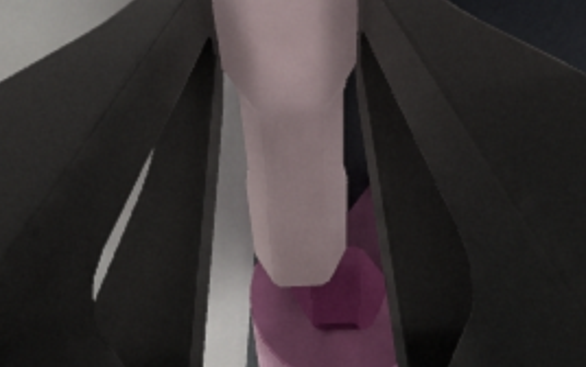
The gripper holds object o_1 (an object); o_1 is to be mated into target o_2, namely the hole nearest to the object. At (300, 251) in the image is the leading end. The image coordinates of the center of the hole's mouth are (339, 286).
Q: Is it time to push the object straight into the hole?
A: No. Move the object 0.008 m right and 0.002 m closer to the camera. Then slide it straight in.
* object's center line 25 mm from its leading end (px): (295, 169)
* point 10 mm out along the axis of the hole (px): (340, 259)
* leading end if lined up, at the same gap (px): (340, 261)
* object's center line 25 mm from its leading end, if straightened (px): (296, 172)
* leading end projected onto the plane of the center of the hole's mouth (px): (301, 275)
